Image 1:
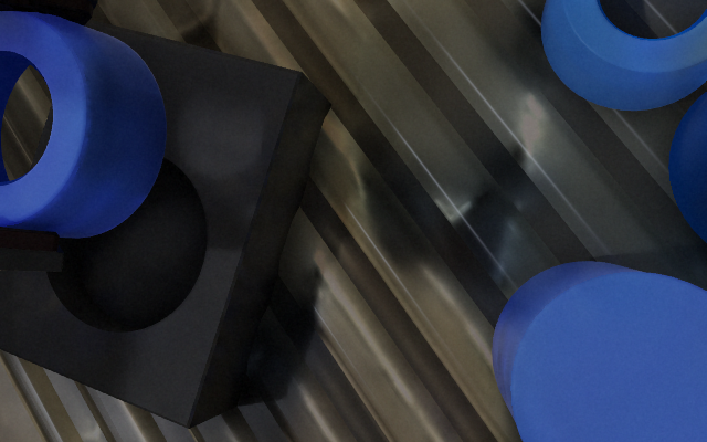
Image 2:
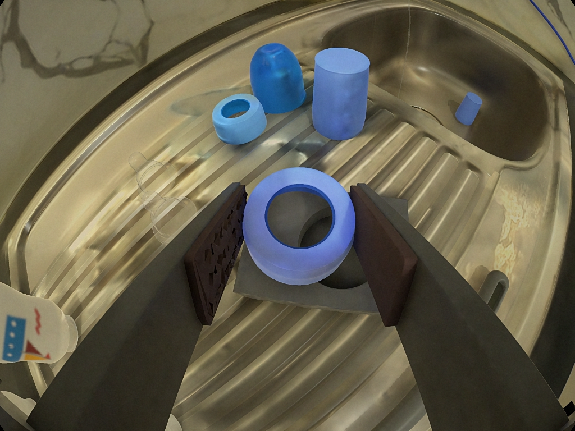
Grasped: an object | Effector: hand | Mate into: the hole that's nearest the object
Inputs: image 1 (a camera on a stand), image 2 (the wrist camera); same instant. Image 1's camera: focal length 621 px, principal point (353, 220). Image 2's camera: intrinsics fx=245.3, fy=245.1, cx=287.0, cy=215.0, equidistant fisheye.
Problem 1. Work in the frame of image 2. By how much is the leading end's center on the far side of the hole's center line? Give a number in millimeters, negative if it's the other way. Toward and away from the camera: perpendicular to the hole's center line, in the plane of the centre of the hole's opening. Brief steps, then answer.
Image 2: leading end at (298, 233), hole at (341, 245)
Image 1: leading end at (77, 134), hole at (122, 239)
Let g be the gap along the axis, d the offset away from image 2's camera, and s the offset to the right in image 2
s ≈ -20.7 mm
In image 2 it looks -1.5 mm out along the axis: 0.32 g + 0.92 d + 0.25 s = -1.5
In image 1 it looks 12.0 mm out along the axis: 0.55 g - 0.82 d + 0.13 s = 12.0
Solving: g = 21.5 mm, d = -3.5 mm
Answer: -3.5

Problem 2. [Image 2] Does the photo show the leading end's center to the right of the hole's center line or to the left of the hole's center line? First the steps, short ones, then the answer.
Leading end at (298, 233), hole at (341, 245)
Gap along the axis ≈ 21.4 mm
Pushed straight in, it lands at (300, 247)
Its miss has a component of 40.8 px to the left
Scale that way ≈ 1.97 px/mm
Offset = 40.8 / 1.97 = 20.7 mm
Answer: left

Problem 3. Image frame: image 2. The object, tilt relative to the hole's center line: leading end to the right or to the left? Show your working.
Leading end at (298, 233)
20 mm back along its center line: (300, 215)
If it were straight, that would be at (294, 213)
The difference has a component of 5.5 px to the right
At about 2.84 px/mm, that's 5.5 / 2.84 = 1.9 mm
Its rear end leans asin(1.9 / 20) = 5° that way, so its leading end points to the left
Answer: left

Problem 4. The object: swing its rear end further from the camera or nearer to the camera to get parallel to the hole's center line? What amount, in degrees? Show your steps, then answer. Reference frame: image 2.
If it were straight, the object would be seen about 20° from end-on
It's seen about 18° from end-on
Its rear end leans 20 - 18 = 2° nearer to the camera, so its leading end points further from the camera
Answer: 2 deg further
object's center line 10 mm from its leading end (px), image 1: (42, 127)
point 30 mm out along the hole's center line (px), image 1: (33, 228)
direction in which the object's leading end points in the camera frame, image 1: [0.27, 0.01, 0.96]
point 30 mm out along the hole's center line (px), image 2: (349, 222)
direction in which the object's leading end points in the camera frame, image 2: [0.01, 0.38, 0.93]
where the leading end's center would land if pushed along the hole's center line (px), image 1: (134, 154)

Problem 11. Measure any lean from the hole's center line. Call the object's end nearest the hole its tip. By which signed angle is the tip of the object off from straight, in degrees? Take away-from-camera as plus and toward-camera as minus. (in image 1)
-2°

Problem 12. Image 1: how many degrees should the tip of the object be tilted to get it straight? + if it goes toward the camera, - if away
-2°
